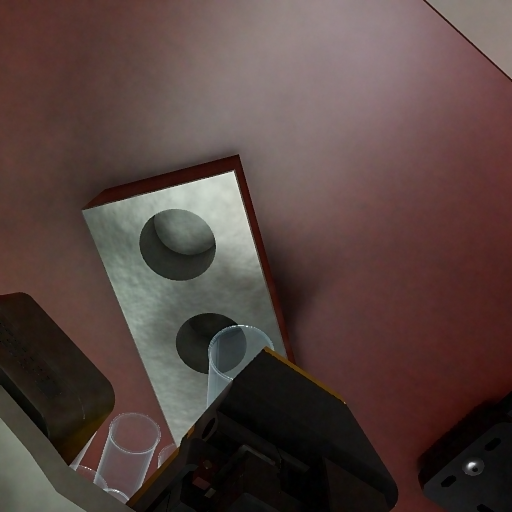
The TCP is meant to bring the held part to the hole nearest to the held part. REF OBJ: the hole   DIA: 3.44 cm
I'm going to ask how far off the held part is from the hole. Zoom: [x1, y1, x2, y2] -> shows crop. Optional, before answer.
[140, 240, 370, 470]
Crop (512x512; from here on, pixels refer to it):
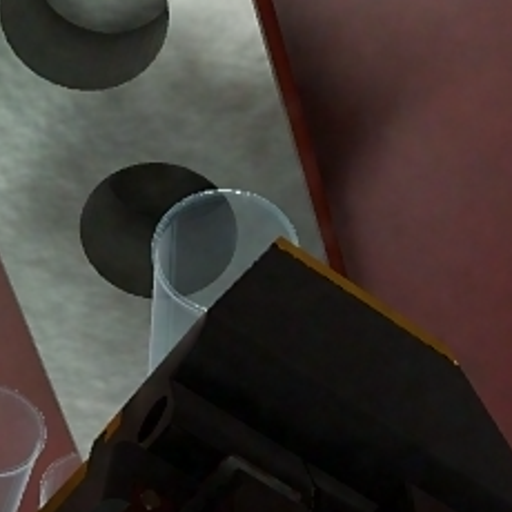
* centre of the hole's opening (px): (158, 232)
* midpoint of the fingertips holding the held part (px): (216, 363)
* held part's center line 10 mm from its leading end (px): (223, 278)
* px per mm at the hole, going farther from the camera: 4.0
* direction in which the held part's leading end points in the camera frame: [0.01, -0.37, 0.93]
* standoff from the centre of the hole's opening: 3 mm
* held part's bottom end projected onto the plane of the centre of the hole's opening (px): (226, 245)
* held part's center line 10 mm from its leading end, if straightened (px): (223, 278)
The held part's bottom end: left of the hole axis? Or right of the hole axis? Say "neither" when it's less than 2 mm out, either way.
right
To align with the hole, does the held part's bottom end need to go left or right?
left
